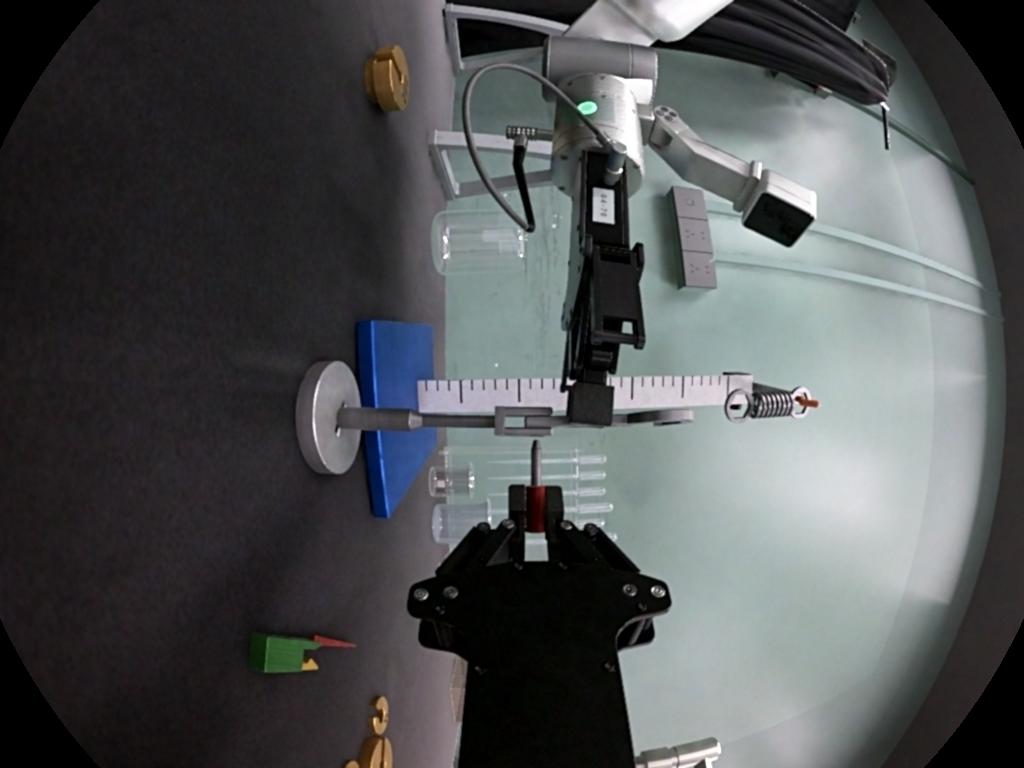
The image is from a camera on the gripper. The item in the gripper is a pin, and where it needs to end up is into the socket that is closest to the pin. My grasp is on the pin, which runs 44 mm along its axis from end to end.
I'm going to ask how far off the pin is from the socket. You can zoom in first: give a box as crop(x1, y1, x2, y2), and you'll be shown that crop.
crop(480, 410, 580, 510)
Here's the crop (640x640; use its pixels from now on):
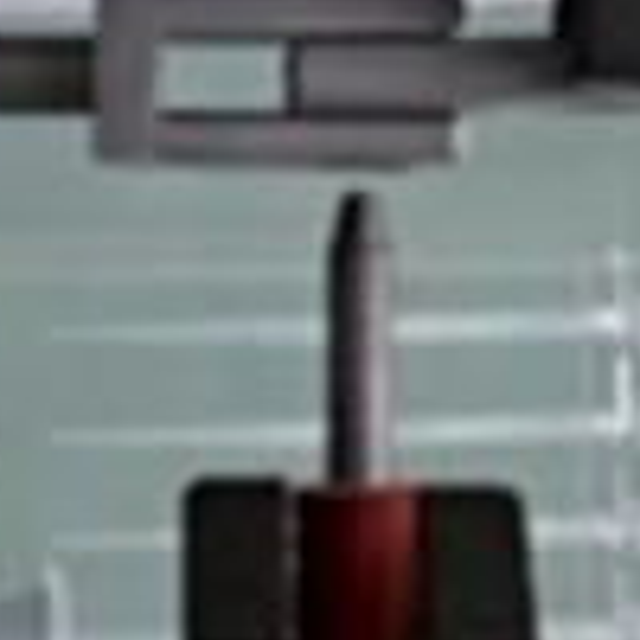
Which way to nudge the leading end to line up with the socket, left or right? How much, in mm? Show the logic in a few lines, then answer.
Leading end at (359, 191), socket at (362, 166)
Gap along the axis ≈ 1.5 mm
Pushed straight in, it lands at (359, 171)
Its miss has a component of 3.6 px left
Scale that way ≈ 13.76 px/mm
Offset = 3.6 / 13.76 = 0.3 mm
Answer: right, 0.3 mm
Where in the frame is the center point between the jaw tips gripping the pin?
(348, 560)
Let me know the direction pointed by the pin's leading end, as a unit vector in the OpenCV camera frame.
[0.01, -0.98, 0.19]
